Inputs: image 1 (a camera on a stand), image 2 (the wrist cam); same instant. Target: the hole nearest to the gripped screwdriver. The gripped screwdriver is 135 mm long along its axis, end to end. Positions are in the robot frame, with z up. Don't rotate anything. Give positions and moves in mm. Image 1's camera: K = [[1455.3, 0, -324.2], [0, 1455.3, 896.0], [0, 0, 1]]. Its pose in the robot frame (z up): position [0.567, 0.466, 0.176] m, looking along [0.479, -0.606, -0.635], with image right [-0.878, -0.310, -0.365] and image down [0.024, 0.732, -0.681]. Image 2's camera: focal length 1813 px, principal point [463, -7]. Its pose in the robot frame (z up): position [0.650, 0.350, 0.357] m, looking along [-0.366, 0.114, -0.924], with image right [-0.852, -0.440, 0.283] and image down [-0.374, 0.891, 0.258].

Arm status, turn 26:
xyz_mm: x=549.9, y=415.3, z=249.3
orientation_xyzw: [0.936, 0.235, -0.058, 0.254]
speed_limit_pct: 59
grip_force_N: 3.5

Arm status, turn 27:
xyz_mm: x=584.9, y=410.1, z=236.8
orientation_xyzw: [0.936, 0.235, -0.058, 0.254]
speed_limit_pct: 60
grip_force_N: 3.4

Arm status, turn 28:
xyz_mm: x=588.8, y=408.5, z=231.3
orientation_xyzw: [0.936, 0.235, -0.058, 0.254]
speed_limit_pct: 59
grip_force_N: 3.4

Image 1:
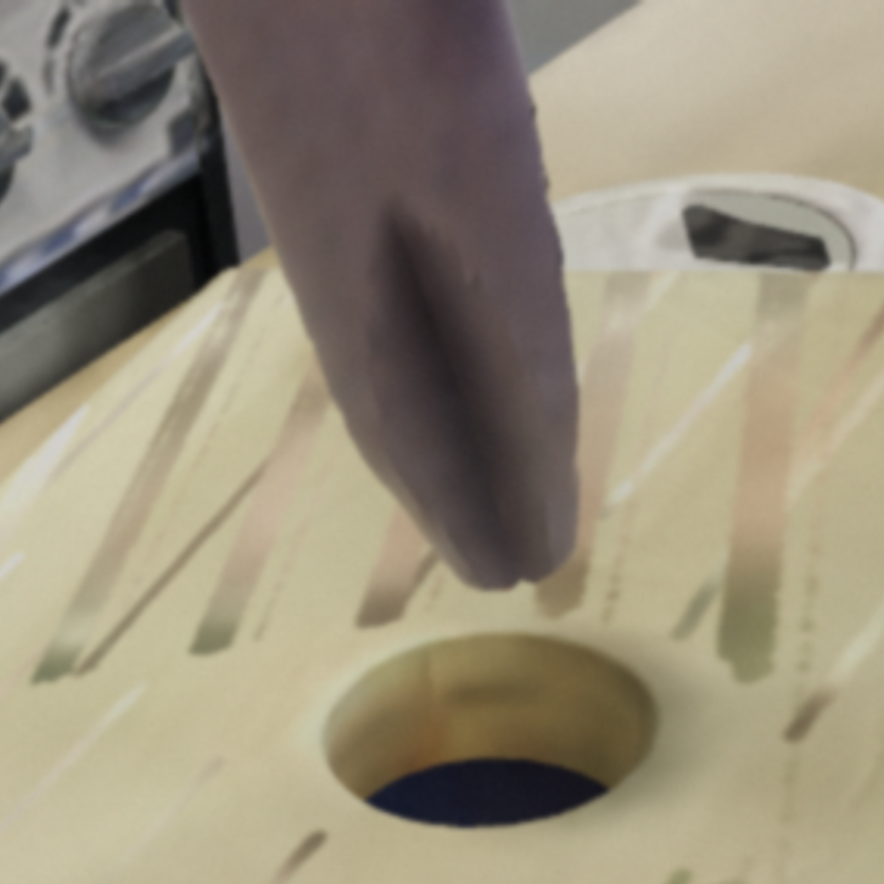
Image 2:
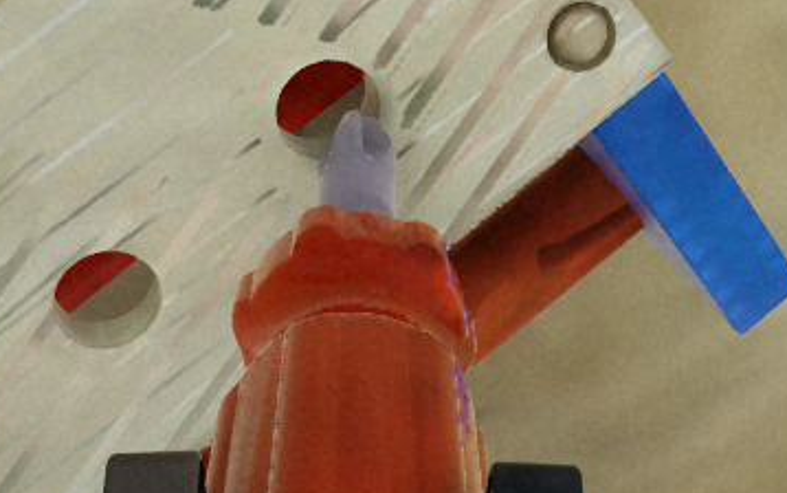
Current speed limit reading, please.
59%
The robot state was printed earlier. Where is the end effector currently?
x=588.8, y=408.5, z=231.3
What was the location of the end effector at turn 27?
x=584.9, y=410.1, z=236.8
